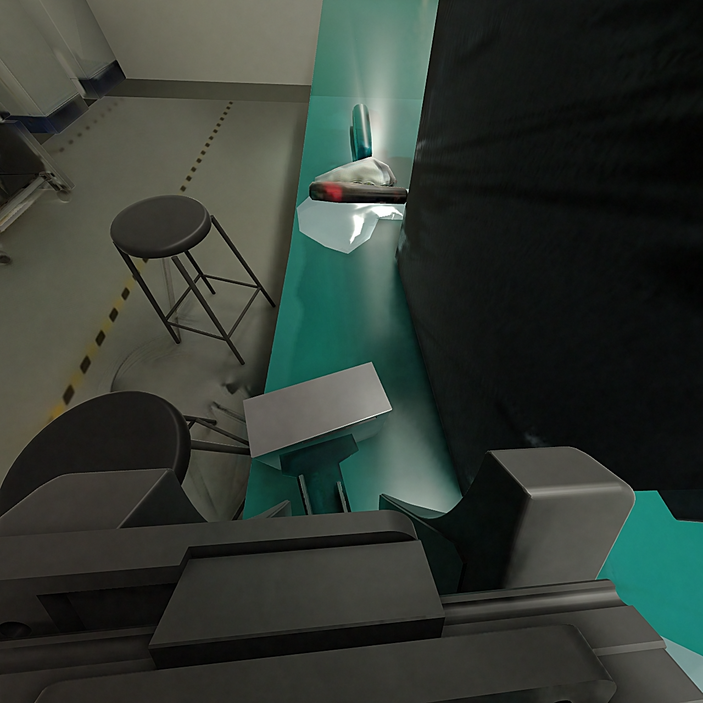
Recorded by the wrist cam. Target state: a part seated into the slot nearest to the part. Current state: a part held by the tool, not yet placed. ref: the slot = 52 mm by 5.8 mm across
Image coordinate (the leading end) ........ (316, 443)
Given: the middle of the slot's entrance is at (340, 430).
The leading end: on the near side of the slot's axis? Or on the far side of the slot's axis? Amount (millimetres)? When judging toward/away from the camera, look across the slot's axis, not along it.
Hard to tell from this view: probably between 12 mm to the near side and 1 mm to the far side. I'd look again from closer, or from another side.
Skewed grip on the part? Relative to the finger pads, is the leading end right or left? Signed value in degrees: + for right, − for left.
-15.4
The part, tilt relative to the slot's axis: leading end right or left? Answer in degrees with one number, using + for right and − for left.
0.4
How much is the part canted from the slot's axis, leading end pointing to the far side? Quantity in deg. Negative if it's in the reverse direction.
4.1
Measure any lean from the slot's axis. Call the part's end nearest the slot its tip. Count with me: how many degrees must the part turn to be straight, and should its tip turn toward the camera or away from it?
4.1 degrees, toward the camera.
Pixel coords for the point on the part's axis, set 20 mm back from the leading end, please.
(324, 475)
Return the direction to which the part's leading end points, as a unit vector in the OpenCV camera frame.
[-0.32, -0.79, 0.52]
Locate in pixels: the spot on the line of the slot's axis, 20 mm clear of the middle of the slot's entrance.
(350, 460)
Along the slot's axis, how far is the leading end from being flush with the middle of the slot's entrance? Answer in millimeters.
3 mm
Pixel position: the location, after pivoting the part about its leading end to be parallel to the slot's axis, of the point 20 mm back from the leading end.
(325, 476)
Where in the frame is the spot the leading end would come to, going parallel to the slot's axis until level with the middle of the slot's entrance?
(315, 438)
